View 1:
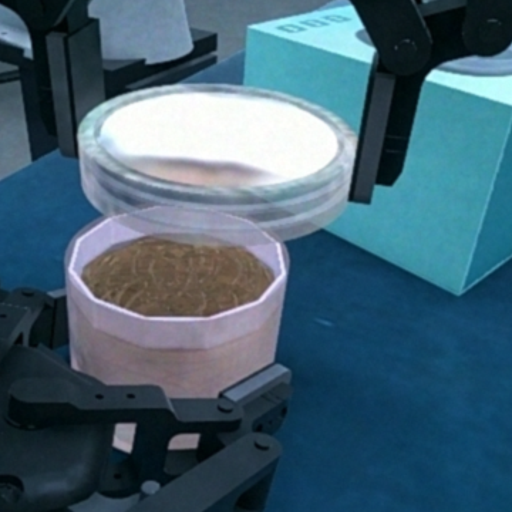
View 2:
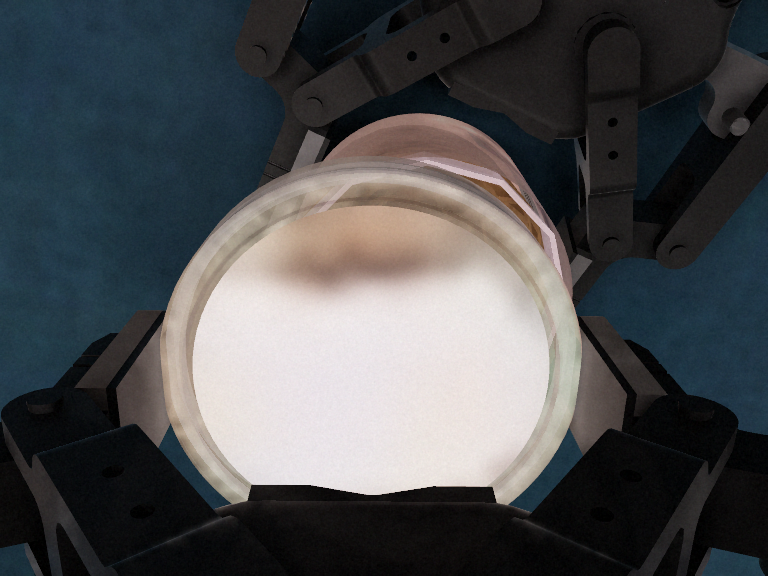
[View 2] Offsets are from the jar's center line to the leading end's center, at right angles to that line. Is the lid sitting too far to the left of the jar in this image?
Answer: Yes
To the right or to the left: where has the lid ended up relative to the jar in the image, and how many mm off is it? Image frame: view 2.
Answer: To the left, 12.2 mm
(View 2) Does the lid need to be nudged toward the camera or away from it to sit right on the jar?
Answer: Away from it
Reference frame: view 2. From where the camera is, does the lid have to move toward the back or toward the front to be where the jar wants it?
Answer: back
